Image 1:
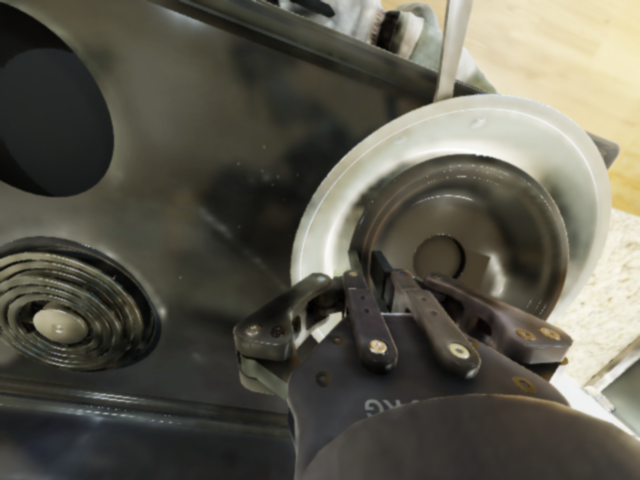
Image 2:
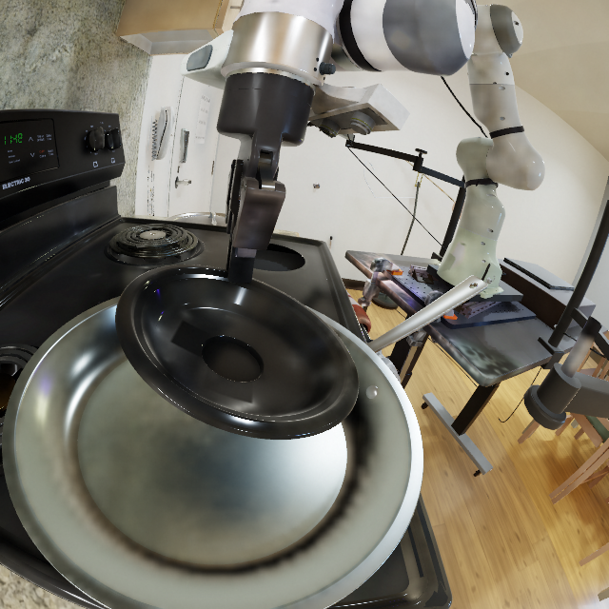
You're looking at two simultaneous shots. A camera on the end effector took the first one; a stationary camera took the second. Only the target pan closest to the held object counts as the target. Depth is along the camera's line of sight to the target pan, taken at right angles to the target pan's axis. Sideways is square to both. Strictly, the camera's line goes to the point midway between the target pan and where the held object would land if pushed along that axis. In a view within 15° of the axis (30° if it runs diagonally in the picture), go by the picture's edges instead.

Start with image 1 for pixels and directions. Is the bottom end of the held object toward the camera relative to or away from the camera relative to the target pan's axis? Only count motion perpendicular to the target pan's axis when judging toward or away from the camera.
Toward
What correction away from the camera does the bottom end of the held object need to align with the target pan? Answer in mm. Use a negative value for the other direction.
24.1
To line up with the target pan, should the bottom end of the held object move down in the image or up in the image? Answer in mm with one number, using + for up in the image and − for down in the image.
-0.9
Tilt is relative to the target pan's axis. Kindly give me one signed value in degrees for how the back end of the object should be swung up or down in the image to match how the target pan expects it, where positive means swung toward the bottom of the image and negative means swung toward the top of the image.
+13°
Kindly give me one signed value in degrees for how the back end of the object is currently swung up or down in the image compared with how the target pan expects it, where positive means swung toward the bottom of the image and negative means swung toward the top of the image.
-13°
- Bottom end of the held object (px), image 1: [436, 259]
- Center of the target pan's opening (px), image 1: [446, 269]
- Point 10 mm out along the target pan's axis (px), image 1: [451, 274]
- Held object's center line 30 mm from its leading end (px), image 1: [457, 267]
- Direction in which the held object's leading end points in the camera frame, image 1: [-0.05, -0.11, 0.99]
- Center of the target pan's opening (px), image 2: [213, 388]
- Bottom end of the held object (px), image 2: [231, 362]
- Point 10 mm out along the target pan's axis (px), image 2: [213, 378]
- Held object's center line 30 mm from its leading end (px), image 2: [244, 331]
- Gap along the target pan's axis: 8.5 mm
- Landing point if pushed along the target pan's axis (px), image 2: [230, 370]
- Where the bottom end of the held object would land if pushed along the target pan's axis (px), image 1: [431, 256]
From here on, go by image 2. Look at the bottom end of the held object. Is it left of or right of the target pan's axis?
Right
